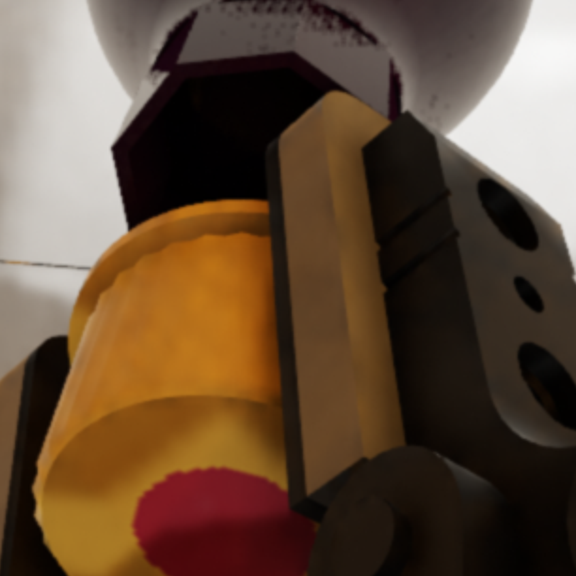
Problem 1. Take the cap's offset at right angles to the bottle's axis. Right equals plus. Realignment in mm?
-3.0 mm

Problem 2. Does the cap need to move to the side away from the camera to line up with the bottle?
No

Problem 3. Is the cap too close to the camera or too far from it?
Too far

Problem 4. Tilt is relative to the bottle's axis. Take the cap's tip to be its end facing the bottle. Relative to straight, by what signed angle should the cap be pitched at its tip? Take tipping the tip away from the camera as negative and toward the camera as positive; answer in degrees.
-9°

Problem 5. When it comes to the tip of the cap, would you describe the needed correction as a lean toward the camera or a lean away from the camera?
Away
